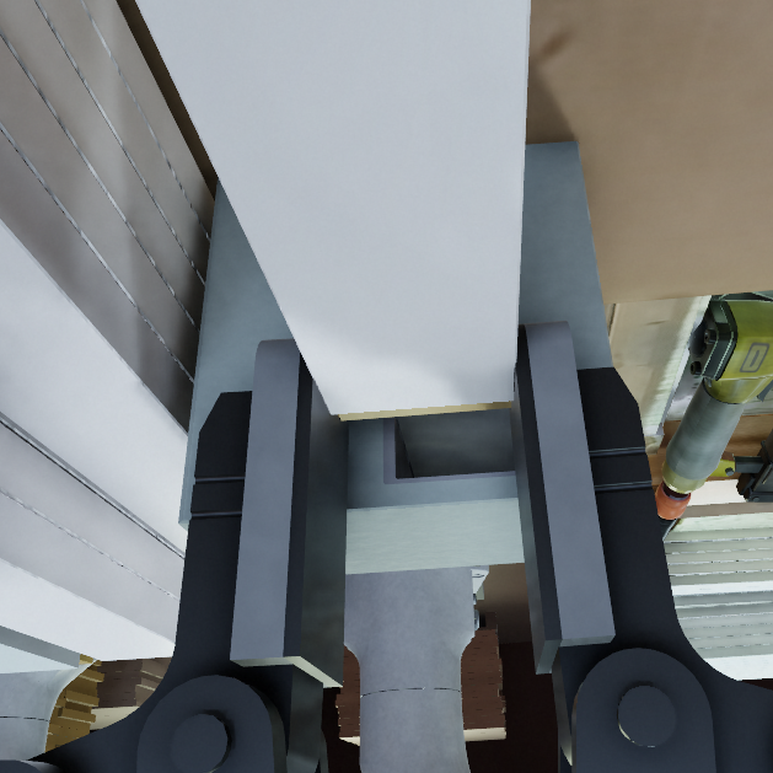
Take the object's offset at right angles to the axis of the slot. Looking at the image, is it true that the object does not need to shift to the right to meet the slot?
No
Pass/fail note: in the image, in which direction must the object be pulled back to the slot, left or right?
Right
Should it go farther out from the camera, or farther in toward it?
Farther in toward the camera, 3.2 mm.
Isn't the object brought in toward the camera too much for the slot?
No
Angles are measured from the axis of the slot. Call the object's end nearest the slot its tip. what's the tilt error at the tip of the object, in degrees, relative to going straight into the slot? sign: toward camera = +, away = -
-1.8°
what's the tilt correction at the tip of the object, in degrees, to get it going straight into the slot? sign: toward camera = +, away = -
+1.8°
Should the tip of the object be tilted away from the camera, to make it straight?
No
